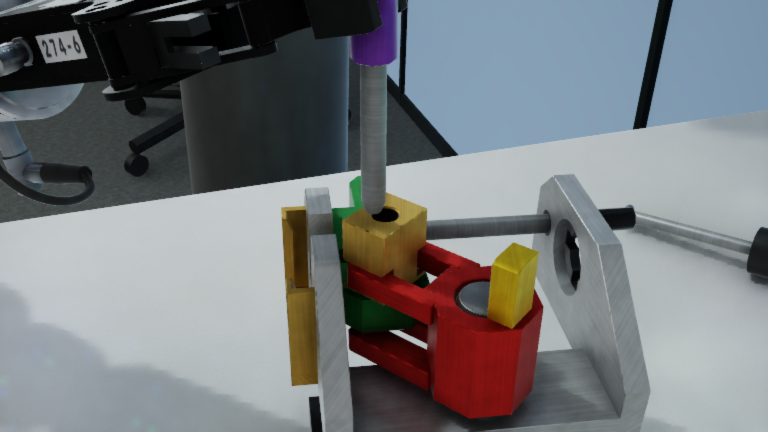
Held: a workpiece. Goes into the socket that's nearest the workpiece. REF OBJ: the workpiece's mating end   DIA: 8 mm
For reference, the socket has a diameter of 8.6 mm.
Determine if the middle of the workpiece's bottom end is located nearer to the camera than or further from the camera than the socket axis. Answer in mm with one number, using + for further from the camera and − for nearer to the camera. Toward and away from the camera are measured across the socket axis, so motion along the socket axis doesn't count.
-5.6

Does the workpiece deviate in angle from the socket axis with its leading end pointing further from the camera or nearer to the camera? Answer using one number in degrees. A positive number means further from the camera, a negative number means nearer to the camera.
-1.2

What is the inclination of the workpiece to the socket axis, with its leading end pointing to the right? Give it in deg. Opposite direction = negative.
0.8

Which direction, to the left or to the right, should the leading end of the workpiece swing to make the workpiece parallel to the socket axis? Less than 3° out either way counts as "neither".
neither

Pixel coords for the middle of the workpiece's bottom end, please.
[373, 210]

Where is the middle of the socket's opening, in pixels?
[385, 214]

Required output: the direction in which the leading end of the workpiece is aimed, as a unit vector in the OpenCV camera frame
[-0.01, 0.86, 0.52]

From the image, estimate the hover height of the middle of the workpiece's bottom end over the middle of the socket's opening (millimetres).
4.8

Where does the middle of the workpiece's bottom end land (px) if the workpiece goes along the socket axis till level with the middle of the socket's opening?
[373, 223]

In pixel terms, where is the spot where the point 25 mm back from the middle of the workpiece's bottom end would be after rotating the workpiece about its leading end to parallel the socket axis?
[374, 142]
